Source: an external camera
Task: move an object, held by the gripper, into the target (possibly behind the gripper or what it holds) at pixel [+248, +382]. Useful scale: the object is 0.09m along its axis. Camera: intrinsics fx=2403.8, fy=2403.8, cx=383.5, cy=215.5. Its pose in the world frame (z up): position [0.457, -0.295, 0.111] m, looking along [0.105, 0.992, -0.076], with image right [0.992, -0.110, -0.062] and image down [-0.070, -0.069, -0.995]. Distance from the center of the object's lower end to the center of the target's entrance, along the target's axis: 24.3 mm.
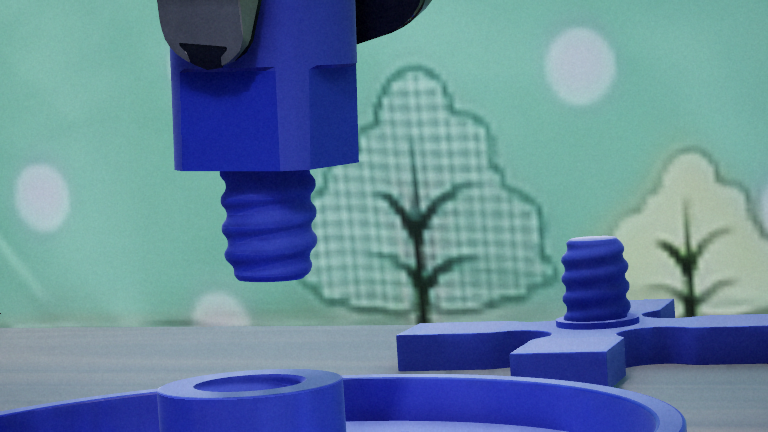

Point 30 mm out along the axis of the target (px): [240, 255]
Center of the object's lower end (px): [272, 278]
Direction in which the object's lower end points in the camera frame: [0.03, 1.00, 0.08]
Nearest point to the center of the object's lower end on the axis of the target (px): [241, 279]
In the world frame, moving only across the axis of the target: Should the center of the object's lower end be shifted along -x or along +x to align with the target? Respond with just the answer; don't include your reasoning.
-x
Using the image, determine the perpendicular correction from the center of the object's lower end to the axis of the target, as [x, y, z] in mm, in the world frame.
[-6.9, 3.2, 0.0]
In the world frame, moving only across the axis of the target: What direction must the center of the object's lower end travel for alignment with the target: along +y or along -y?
+y
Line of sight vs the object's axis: 84.0 deg
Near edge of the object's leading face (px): [272, 282]
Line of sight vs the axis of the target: 81.9 deg
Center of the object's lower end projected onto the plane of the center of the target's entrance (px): [279, 382]
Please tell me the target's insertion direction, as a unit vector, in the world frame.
[0.00, 0.00, -1.00]
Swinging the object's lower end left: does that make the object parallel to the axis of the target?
No
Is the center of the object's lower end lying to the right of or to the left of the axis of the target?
Right
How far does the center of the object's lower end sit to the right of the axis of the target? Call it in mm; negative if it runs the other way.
7.1
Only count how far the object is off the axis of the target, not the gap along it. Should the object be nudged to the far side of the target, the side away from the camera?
Yes
